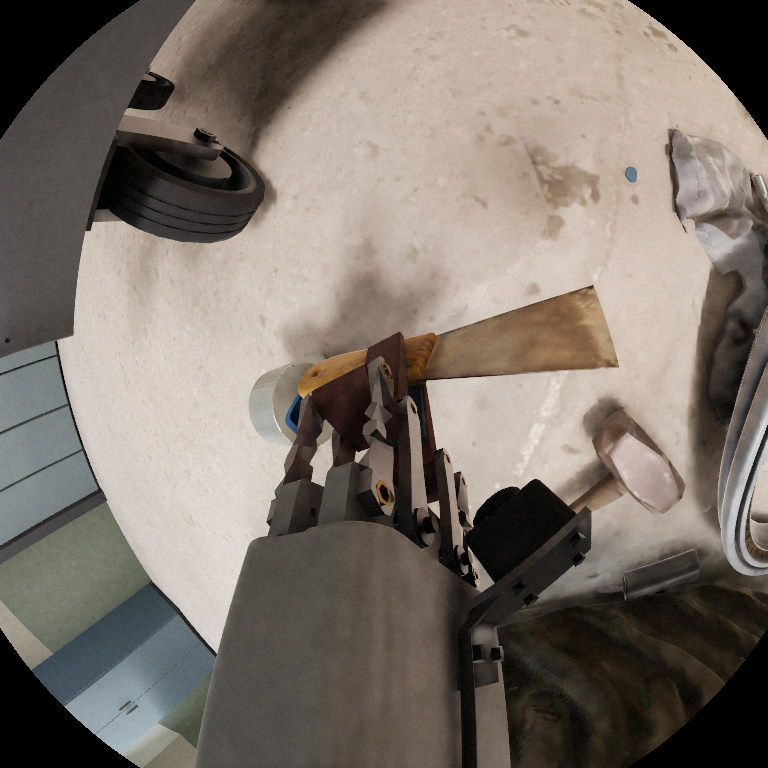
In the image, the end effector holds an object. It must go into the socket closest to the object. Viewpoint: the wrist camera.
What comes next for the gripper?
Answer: Tilt the object's back end 2.6 degrees toward the bottom of the picture and 2.6 degrees toward the viewer, pivoting on its leading end. Shift the object 14.6 mm toward the bottom of the picture and 3.7 mm away from the viewer. Then push it straight in.
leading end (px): (308, 384)
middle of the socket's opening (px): (309, 404)
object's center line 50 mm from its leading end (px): (359, 372)
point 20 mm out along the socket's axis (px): (326, 403)
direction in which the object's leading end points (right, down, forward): [-0.78, 0.15, 0.61]
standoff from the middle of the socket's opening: 6.9 mm
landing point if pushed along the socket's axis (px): (303, 385)
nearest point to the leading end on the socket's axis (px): (315, 404)
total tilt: 3.7 degrees
